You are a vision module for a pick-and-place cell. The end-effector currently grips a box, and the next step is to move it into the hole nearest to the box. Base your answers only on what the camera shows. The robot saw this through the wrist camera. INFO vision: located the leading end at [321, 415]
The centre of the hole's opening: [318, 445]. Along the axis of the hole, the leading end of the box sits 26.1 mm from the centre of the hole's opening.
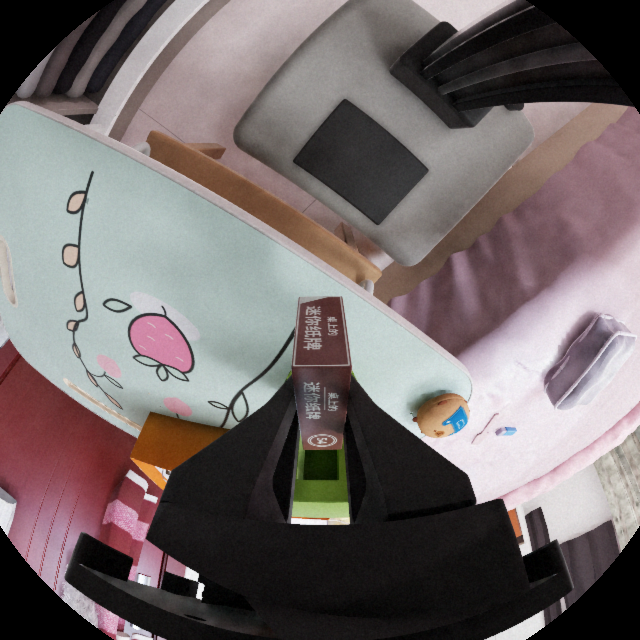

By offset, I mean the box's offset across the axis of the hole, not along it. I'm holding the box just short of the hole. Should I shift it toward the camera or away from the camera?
I should shift it toward the camera.

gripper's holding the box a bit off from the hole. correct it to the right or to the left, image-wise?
to the left

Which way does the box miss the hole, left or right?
right

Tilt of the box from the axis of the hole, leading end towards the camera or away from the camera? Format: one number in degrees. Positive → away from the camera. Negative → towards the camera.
1

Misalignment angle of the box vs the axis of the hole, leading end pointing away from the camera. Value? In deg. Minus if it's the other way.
1

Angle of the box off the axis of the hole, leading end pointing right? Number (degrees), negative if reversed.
-1

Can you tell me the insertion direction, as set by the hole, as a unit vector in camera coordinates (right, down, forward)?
[0.03, 0.81, 0.59]

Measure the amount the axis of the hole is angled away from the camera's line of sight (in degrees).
27°

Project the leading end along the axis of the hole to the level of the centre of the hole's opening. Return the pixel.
[322, 438]

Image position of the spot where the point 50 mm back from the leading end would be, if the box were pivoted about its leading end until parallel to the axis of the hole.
[318, 346]
